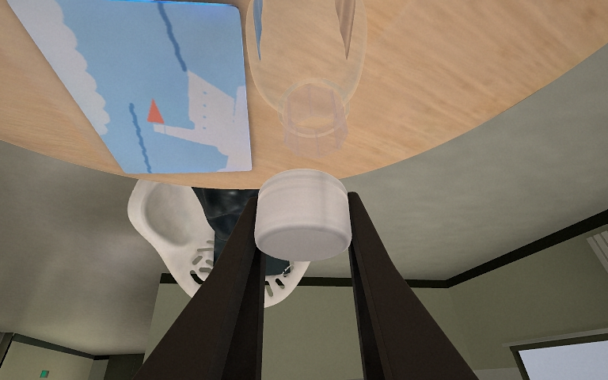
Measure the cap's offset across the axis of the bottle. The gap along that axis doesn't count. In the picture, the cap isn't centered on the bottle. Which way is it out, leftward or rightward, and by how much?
Leftward, 6.9 mm

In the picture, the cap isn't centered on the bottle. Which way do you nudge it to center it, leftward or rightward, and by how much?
Rightward, 6.9 mm

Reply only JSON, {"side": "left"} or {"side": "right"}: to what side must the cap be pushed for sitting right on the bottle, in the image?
{"side": "right"}

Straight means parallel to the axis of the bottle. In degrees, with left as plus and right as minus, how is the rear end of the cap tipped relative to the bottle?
+3°

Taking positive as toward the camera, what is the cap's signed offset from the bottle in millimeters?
-1.1 mm

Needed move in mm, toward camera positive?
1.1 mm
